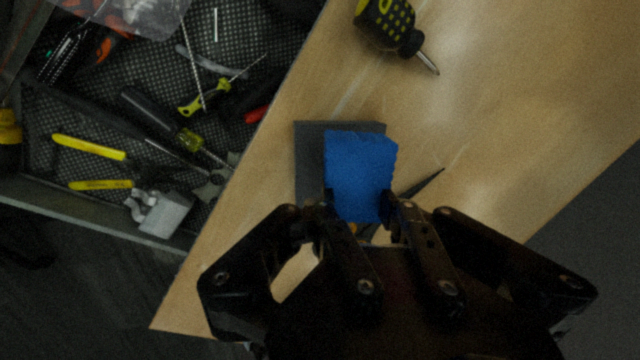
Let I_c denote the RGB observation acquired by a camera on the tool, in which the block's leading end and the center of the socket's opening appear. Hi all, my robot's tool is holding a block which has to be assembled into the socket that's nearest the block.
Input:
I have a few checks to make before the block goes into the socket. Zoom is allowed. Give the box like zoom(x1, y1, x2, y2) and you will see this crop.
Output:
zoom(280, 30, 480, 230)
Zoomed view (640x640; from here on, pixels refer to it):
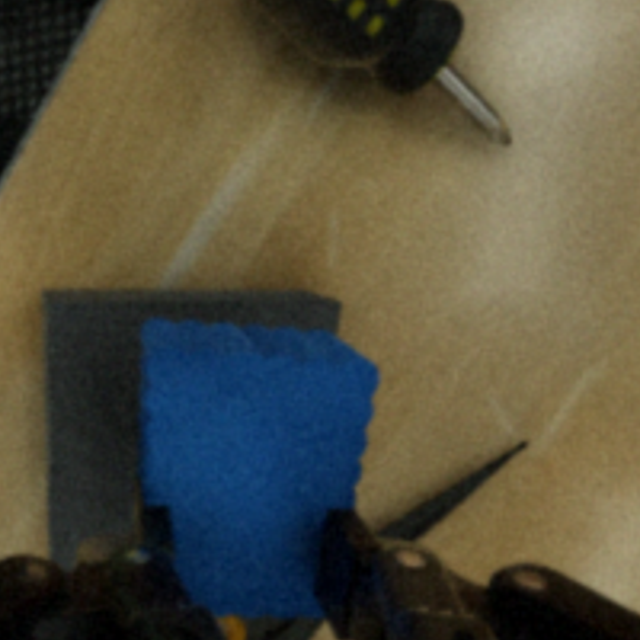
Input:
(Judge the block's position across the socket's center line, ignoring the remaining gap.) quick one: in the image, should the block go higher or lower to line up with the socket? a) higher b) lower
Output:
b
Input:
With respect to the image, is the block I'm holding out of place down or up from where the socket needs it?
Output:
up
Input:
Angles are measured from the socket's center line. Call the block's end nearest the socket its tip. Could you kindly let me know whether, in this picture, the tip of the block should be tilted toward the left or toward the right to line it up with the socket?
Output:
The tip should be tilted toward the left.
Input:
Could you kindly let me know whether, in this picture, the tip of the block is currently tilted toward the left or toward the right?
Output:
The tip is tilted toward the right.
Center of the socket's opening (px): (214, 456)
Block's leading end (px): (227, 445)
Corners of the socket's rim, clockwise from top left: (137, 348), (305, 346), (278, 546), (131, 557)
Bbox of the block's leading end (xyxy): [133, 317, 337, 554]
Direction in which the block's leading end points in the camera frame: [-0.01, -0.41, 0.91]
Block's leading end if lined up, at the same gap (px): (247, 496)
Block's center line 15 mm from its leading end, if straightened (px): (248, 468)
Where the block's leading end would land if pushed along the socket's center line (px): (195, 410)
